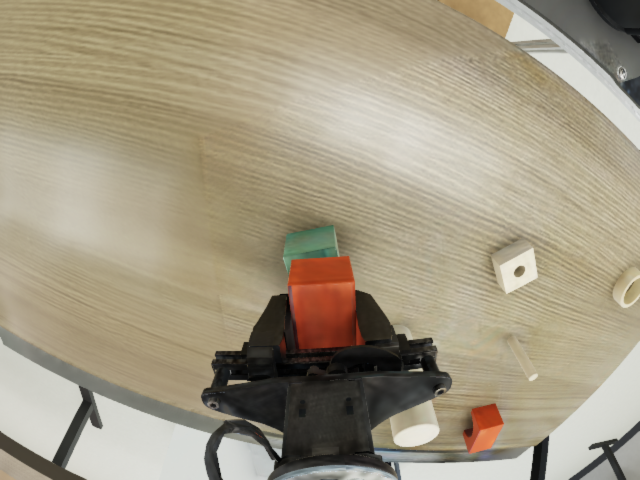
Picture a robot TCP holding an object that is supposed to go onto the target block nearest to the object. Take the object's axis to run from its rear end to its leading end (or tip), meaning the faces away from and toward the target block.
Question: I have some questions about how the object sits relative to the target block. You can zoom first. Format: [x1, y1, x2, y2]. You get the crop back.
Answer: [250, 190, 440, 380]
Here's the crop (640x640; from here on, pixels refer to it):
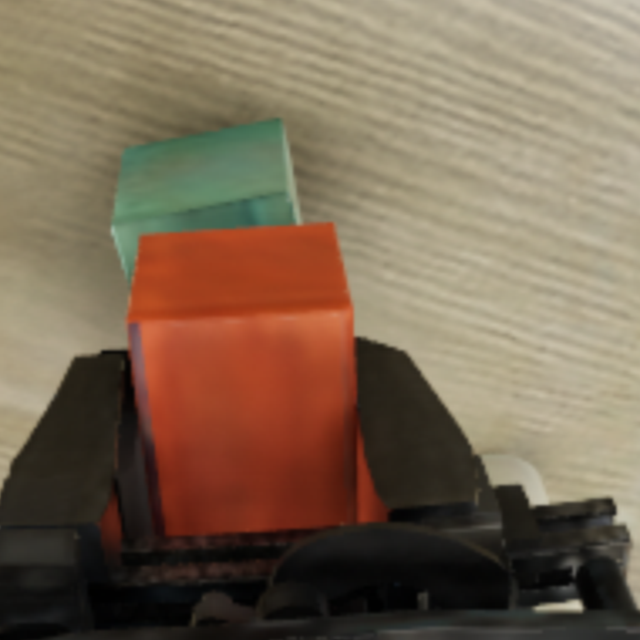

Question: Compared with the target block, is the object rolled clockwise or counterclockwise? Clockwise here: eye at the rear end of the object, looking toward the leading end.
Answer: clockwise

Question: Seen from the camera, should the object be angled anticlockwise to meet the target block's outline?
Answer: Yes

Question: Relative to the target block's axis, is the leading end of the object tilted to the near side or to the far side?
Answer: far side

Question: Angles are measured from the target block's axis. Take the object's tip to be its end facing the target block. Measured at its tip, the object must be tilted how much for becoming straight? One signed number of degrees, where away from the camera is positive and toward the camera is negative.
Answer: -9°

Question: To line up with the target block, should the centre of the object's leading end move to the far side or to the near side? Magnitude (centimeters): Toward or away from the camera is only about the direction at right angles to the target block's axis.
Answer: 0.0 cm

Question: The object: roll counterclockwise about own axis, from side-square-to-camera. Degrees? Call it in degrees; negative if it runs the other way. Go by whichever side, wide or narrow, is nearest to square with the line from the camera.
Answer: 2

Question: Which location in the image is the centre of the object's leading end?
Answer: (249, 391)

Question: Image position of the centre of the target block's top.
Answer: (238, 352)

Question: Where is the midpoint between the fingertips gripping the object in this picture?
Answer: (249, 409)

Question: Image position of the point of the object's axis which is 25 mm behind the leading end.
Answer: (252, 475)

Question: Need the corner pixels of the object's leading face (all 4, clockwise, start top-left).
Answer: (139, 233), (335, 220), (345, 526), (175, 537)

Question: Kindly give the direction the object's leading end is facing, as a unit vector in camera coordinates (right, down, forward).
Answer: [-0.01, -0.32, 0.95]

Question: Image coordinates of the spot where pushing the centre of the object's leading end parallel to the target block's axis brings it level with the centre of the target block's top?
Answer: (248, 350)
